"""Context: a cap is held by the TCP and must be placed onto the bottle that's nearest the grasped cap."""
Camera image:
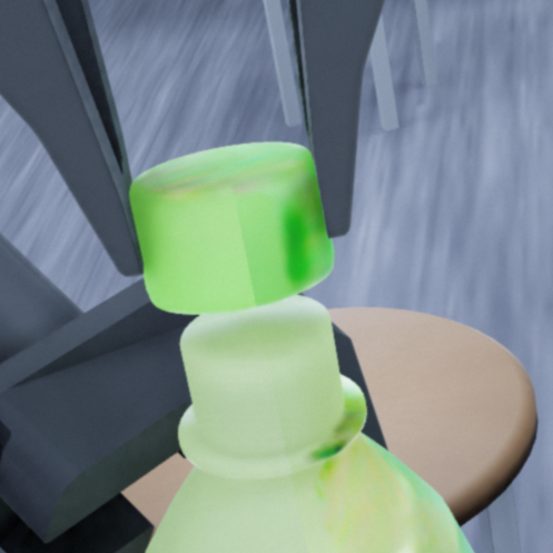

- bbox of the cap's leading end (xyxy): [149, 247, 335, 315]
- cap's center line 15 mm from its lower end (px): x=224, y=190
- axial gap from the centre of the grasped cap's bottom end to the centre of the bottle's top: 7.3 mm
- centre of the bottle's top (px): x=255, y=329
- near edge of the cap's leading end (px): x=248, y=309
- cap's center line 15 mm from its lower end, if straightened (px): x=225, y=195
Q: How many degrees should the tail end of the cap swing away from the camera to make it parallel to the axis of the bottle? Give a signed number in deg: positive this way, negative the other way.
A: -10
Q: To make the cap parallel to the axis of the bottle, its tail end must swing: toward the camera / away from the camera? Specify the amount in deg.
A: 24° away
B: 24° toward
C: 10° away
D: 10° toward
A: D
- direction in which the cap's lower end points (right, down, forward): [0.16, 0.94, 0.30]
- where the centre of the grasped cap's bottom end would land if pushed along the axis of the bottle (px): x=250, y=319
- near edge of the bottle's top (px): x=263, y=368
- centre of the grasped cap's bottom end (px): x=242, y=279
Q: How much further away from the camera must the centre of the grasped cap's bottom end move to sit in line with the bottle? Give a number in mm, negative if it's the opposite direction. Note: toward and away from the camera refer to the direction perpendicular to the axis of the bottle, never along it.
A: -3.7
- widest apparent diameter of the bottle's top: 153 px
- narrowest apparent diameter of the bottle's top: 74 px
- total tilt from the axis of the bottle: 10°
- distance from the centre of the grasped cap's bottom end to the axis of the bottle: 3.7 mm
